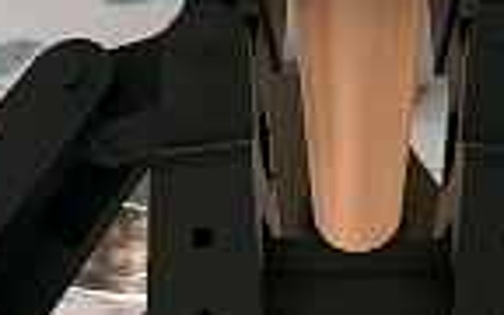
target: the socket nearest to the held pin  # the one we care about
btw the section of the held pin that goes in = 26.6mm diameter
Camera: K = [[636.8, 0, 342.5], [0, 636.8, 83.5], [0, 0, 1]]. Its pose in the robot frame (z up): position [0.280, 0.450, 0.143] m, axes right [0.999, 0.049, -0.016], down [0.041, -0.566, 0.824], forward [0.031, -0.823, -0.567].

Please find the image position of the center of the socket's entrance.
(351, 218)

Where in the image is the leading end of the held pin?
(357, 212)

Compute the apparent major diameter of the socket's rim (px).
94

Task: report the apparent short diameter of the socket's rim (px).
88

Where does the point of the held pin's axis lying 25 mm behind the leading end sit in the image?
(357, 165)

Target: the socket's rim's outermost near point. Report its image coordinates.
(356, 265)

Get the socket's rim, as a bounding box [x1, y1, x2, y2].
[305, 176, 398, 264]

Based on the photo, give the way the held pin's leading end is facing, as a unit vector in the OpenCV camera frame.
[0.02, 0.67, 0.74]

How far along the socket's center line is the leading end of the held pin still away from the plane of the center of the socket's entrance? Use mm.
Hard to tell from this far: roughly 0 to 10 mm. A closer look would settle it.

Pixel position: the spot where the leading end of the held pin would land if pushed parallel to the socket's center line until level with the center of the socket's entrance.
(357, 218)

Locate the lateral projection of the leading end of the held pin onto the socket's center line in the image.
(351, 213)

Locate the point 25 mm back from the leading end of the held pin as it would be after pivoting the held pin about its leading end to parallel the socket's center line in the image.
(353, 176)

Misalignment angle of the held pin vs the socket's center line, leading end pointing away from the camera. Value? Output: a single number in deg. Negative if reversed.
-7

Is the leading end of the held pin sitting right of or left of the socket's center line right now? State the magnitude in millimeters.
2 mm right

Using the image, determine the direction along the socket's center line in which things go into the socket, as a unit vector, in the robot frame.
[0.11, -0.99, 0.00]

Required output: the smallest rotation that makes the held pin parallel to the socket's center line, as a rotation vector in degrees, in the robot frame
[8, 1, 2]

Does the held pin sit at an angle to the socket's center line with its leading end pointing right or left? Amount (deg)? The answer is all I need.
3° left

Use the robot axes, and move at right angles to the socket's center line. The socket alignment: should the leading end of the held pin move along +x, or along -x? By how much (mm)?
2 mm -x
